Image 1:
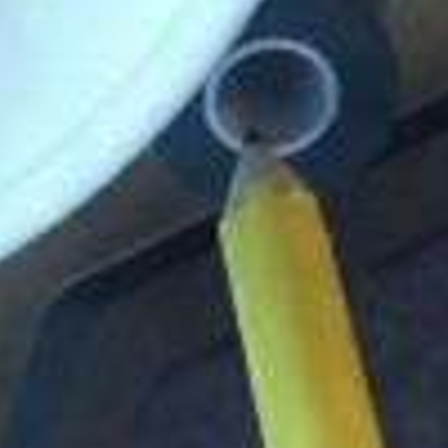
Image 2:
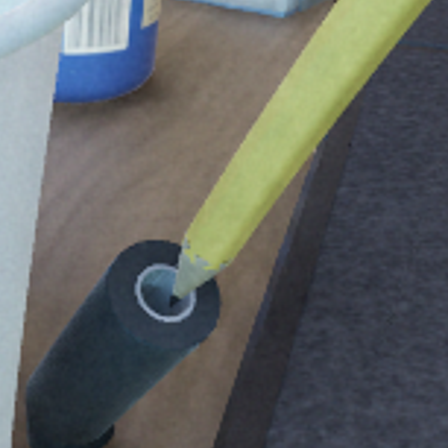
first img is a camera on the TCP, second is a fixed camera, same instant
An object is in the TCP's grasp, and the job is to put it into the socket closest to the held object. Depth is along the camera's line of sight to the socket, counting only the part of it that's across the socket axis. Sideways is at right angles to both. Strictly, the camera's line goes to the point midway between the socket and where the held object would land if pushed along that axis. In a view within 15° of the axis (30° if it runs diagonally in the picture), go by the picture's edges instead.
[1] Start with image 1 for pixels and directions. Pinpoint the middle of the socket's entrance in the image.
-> [271, 98]
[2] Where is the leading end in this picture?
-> [249, 131]
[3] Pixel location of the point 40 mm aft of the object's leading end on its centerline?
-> [311, 394]
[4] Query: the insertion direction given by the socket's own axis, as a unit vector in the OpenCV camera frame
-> [0.04, -0.69, 0.72]
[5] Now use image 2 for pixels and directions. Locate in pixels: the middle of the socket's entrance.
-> [165, 292]
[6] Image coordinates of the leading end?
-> [170, 305]
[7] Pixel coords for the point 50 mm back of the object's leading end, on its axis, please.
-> [319, 86]
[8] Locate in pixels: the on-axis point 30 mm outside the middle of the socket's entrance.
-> [255, 197]
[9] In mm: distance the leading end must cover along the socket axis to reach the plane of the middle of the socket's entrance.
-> 0.9 mm
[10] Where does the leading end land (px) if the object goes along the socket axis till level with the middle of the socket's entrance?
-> [168, 308]
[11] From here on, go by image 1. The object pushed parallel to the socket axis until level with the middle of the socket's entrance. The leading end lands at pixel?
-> [248, 124]
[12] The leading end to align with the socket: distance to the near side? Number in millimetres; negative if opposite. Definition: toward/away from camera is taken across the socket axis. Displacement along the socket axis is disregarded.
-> +1.9
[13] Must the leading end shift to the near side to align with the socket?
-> Yes
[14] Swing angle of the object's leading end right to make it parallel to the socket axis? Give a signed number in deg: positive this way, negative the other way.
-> +3
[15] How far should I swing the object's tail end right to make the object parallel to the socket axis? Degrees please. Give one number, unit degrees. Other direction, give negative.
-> -3
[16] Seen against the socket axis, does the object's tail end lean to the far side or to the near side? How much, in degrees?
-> Near side, 6°
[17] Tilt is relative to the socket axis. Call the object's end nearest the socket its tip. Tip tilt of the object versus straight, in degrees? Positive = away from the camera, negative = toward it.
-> +6°
